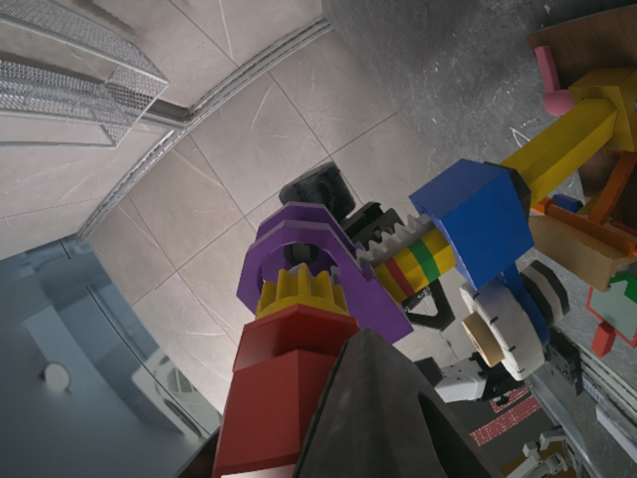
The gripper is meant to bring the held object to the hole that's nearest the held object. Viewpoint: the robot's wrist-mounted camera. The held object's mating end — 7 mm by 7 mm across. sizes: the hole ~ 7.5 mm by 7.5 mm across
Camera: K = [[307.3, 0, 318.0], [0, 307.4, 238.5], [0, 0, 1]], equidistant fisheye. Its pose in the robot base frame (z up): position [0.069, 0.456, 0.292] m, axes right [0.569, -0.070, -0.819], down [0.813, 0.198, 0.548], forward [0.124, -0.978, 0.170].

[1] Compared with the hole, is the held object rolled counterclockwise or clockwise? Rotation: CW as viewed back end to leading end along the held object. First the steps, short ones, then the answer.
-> Across its leading end, its midline runs from [294, 272] to [307, 266]
Matched to the hole, that would run from [293, 270] to [308, 268]
So it's rolled about 21° counterclockwise
Answer: counterclockwise
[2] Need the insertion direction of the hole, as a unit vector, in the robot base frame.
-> [-0.18, -0.98, 0.00]
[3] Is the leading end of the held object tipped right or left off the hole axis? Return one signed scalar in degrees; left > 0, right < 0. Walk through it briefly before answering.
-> Leading end at [300, 269]
50 mm back along its center line: [303, 365]
If it were straight, that would be at [297, 360]
The difference has a component of 6.9 px right
At about 4.26 px/mm, that's 6.9 / 4.26 = 1.6 mm
Its back end leans asin(1.6 / 50) = 2° that way, so its leading end points left
Answer: 2
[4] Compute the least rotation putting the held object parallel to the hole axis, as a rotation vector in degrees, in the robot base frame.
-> [0, 0, 3]
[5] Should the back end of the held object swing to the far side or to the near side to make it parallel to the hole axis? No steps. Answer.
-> near side
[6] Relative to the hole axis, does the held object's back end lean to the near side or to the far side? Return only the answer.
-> far side
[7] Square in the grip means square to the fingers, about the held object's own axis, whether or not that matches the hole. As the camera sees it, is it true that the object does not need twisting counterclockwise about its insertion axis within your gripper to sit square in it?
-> No
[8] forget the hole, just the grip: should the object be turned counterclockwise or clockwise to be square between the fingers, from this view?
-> counterclockwise
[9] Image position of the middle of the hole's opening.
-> [301, 251]
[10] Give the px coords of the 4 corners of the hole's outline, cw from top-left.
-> [291, 243], [309, 241], [310, 258], [293, 260]
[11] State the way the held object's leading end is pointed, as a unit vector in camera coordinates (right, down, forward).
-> [-0.06, -0.37, 0.93]
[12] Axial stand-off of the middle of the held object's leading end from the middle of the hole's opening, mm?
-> 17.3 mm
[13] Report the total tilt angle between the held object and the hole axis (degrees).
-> 3
